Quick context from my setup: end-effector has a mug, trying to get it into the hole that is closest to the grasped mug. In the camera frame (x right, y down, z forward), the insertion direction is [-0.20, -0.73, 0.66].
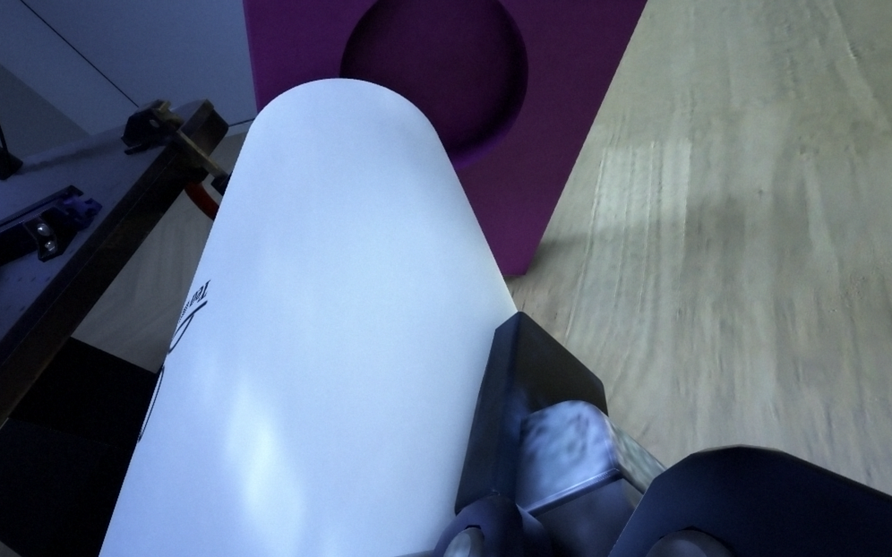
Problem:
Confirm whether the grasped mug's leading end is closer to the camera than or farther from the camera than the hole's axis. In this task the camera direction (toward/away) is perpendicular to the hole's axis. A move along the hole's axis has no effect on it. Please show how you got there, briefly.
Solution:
Leading end at [350, 170], hole at [436, 92]
Gap along the axis ≈ 23.3 mm
Pushed straight in, it lands at [348, 138]
Its miss has a component of 27.1 px farther from the camera
Scale that way ≈ 2.51 px/mm
Offset = 27.1 / 2.51 = 10.8 mm
Final answer: Farther
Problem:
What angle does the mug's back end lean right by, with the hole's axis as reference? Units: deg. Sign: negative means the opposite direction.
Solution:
-2
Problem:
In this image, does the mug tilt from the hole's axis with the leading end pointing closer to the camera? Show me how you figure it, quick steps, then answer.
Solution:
If it were straight, the mug would be seen about 32° from end-on
It's seen about 36° from end-on
Its back end leans 36 - 32 = 4° farther from the camera, so its leading end points closer to the camera
Final answer: Yes
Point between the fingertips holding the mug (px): [524, 371]
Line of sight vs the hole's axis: 25 degrees
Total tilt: 4 degrees
